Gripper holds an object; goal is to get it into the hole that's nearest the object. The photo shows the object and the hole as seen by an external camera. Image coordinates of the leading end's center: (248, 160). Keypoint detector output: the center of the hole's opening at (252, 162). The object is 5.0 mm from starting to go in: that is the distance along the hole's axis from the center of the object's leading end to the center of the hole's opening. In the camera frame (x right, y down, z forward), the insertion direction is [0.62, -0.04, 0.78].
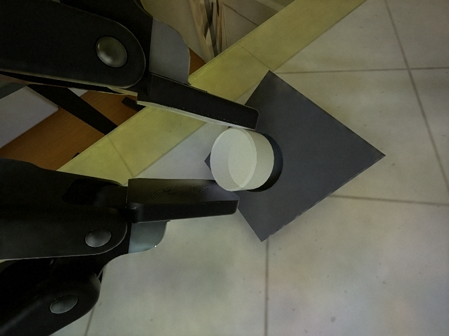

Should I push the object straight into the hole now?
Not yet. Swing the object's tail end 3.8° down in the image and 8.5° toward the camera, pivoting on its leading end. Then guide it straight in.
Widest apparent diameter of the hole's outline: 61 px
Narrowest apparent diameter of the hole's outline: 54 px
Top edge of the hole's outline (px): (252, 131)
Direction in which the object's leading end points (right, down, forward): [0.73, 0.03, 0.69]
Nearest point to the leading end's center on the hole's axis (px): (247, 162)
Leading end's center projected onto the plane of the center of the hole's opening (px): (253, 160)
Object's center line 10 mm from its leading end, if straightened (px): (236, 160)
